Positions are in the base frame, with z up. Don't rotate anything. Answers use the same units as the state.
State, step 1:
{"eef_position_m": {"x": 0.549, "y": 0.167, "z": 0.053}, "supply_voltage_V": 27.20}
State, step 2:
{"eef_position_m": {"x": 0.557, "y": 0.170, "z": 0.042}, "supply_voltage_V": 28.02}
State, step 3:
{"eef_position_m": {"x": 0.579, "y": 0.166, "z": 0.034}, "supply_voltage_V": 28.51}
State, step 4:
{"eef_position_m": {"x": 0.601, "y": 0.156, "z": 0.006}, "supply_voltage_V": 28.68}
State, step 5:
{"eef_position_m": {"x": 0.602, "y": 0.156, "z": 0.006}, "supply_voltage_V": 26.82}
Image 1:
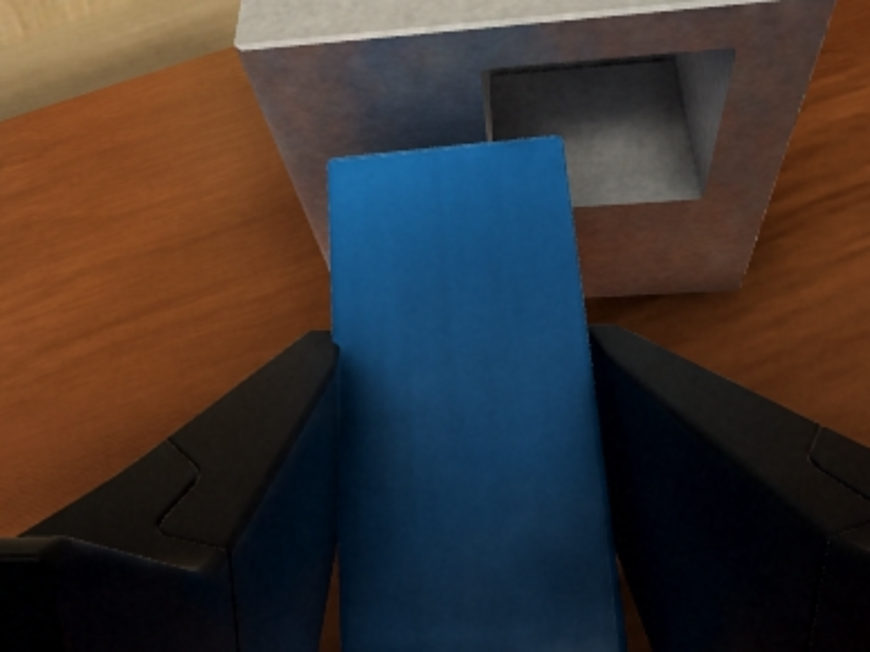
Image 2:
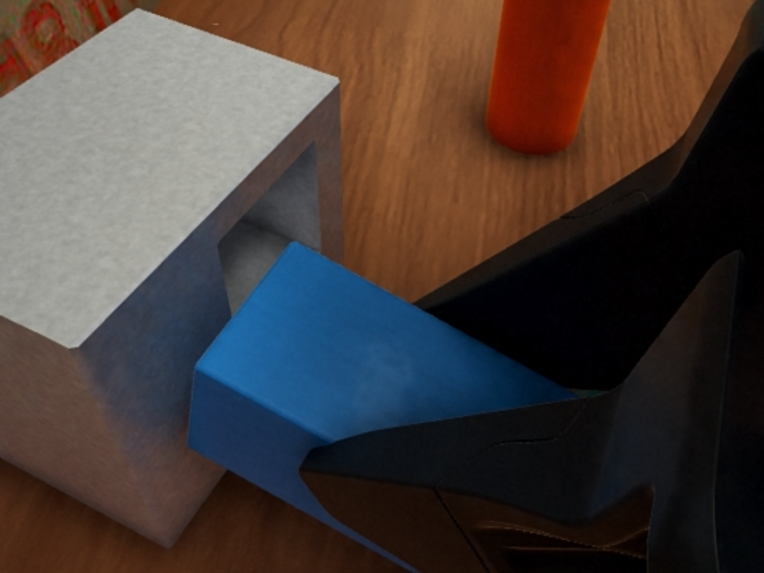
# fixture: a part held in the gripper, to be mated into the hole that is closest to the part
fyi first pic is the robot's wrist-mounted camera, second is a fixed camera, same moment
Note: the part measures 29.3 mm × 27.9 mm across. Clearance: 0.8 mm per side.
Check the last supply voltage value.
26.82 V

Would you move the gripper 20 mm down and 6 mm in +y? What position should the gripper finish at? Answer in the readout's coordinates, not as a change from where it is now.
{"x": 0.602, "y": 0.162, "z": -0.014}
